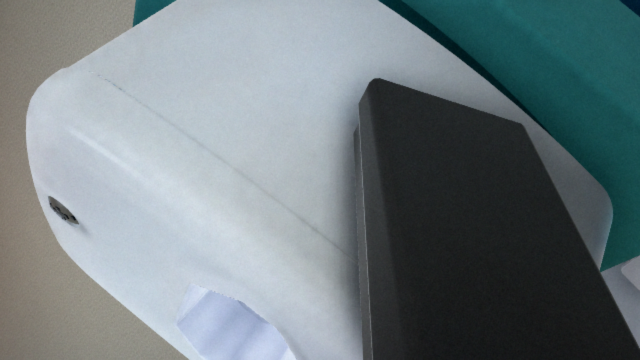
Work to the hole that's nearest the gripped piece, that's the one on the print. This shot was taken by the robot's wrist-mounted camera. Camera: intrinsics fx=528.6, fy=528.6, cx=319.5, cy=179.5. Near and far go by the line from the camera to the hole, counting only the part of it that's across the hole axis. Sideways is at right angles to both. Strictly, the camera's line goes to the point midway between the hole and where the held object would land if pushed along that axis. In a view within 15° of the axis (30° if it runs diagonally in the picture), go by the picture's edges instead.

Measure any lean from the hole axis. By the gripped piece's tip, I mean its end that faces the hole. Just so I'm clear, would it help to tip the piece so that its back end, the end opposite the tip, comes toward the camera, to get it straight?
Yes
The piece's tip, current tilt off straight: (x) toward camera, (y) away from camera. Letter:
x
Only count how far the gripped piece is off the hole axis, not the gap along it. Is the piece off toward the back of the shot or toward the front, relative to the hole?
Toward the front
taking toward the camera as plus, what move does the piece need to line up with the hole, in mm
-13 mm
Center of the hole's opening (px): [364, 118]
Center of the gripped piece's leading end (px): [377, 150]
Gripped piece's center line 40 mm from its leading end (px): [259, 307]
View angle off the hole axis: 45°
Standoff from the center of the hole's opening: 17 mm
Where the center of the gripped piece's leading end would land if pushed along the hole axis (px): [413, 106]
